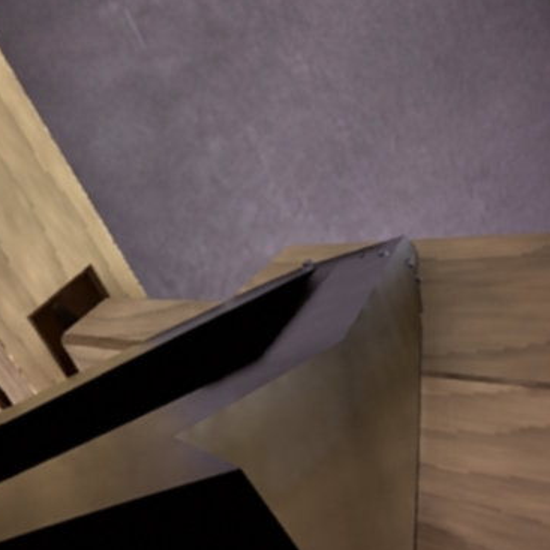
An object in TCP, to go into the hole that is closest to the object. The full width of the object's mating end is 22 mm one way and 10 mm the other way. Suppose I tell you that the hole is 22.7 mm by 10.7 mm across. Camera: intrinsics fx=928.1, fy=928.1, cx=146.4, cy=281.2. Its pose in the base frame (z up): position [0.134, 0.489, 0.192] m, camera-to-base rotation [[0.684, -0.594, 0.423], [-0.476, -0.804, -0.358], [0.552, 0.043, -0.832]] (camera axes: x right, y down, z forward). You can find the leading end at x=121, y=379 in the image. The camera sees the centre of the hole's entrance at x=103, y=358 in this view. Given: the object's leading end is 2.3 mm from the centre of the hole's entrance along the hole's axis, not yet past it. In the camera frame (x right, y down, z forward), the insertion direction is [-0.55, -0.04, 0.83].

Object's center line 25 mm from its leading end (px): x=233, y=397
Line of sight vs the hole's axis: 32°
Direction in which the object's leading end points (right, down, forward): [-0.54, 0.00, 0.84]
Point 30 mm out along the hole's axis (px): x=239, y=388
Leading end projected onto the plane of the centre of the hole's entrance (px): x=112, y=376
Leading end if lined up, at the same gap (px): x=111, y=360

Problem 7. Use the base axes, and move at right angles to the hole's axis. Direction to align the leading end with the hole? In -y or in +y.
+y

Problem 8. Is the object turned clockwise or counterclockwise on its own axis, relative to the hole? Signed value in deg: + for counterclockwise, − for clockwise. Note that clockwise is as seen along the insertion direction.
-1

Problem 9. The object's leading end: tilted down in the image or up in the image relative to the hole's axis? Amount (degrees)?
2° down

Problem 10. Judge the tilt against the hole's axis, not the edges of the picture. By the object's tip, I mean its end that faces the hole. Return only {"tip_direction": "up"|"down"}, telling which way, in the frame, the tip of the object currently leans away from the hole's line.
{"tip_direction": "down"}

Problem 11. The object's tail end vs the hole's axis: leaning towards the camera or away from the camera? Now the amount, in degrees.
1° towards

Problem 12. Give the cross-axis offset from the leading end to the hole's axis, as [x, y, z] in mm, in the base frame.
[0.2, 3.1, 0.0]

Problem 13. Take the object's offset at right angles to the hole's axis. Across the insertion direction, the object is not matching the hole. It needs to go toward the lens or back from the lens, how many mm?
Toward the lens, 2 mm.

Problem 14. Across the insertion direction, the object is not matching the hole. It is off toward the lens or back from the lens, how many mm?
Back from the lens, 2 mm.

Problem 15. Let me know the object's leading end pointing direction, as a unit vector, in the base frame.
[-0.02, -0.04, -1.00]
